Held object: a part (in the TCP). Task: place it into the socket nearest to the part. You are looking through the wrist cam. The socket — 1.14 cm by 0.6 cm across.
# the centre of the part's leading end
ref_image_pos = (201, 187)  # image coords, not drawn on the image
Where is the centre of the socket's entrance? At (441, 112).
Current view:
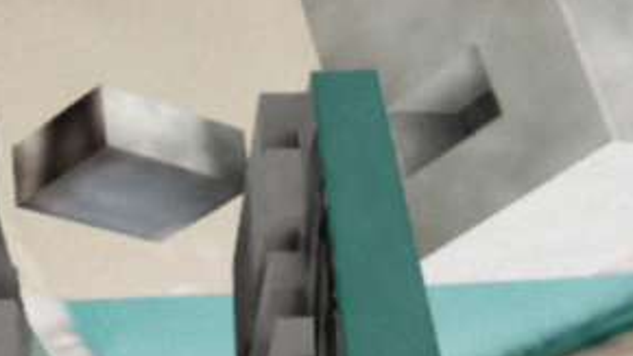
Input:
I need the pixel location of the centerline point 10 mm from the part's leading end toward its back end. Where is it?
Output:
(92, 156)
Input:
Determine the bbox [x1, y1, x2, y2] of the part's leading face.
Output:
[153, 129, 252, 243]
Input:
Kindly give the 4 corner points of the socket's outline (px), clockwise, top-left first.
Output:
(385, 110), (476, 42), (501, 114), (407, 179)
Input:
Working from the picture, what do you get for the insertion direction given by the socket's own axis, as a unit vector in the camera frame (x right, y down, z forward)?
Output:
[0.82, 0.07, 0.56]
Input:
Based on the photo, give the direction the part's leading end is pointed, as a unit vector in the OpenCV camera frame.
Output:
[0.74, 0.29, 0.60]
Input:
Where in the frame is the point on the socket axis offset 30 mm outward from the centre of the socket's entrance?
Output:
(105, 101)
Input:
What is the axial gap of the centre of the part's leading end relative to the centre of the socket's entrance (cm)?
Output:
1.9
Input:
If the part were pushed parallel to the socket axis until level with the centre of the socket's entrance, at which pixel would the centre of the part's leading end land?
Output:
(398, 187)
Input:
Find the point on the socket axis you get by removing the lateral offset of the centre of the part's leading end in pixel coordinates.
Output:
(242, 105)
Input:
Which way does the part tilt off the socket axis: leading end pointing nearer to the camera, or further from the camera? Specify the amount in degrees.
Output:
6 degrees further
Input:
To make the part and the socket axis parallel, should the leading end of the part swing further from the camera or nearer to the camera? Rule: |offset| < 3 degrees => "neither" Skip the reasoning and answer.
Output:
nearer
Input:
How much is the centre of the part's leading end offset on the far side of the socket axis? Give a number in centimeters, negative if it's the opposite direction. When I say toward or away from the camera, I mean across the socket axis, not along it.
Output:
0.5
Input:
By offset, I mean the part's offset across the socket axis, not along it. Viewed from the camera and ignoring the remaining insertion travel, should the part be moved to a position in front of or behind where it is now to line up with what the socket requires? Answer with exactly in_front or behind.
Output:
in_front
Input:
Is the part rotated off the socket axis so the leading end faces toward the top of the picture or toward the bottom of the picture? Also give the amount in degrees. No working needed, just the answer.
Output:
13 degrees down
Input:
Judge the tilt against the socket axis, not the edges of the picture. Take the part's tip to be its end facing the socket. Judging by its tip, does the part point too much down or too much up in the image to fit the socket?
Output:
down
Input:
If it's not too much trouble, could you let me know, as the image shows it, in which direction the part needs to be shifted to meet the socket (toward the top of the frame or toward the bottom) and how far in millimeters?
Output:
Toward the top of the frame, 6 mm
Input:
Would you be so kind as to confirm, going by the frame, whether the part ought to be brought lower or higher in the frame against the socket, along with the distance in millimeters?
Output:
Higher, 6 mm
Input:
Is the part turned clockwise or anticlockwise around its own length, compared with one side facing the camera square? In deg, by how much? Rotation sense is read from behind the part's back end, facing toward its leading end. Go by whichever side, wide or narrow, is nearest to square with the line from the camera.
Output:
35 degrees anticlockwise
